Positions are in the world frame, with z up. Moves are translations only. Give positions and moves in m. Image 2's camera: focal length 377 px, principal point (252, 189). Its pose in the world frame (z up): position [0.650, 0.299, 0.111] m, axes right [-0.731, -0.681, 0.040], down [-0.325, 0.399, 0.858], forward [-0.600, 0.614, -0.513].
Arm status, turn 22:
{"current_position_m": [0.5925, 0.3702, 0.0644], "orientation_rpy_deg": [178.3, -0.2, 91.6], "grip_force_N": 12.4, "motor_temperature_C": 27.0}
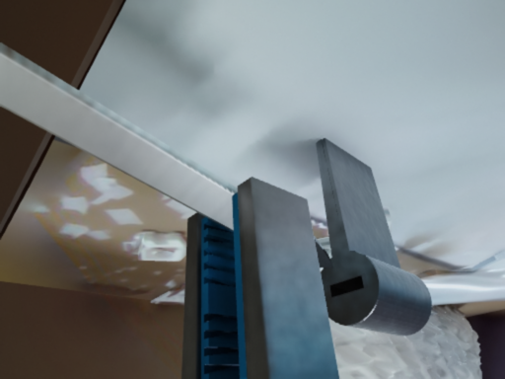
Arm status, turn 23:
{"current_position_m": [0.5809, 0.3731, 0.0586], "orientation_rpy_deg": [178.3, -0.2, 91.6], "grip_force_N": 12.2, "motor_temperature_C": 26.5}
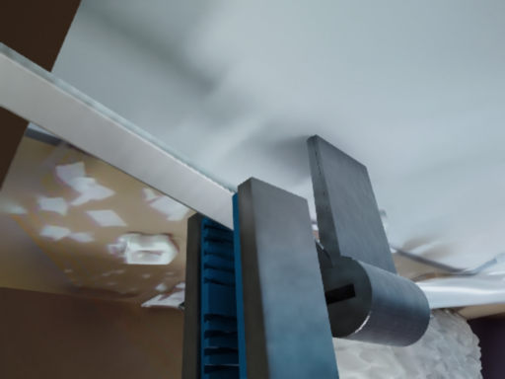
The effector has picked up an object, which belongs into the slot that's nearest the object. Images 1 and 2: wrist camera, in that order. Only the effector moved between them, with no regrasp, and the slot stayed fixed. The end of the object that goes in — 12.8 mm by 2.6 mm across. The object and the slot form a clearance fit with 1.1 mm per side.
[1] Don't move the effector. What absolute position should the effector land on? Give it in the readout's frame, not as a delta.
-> [0.5809, 0.3731, 0.0586]
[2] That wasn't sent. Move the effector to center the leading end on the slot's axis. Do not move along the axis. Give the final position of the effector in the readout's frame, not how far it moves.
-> [0.5809, 0.3778, 0.0658]
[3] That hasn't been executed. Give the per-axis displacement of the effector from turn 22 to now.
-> [-0.0116, 0.0029, -0.0058]
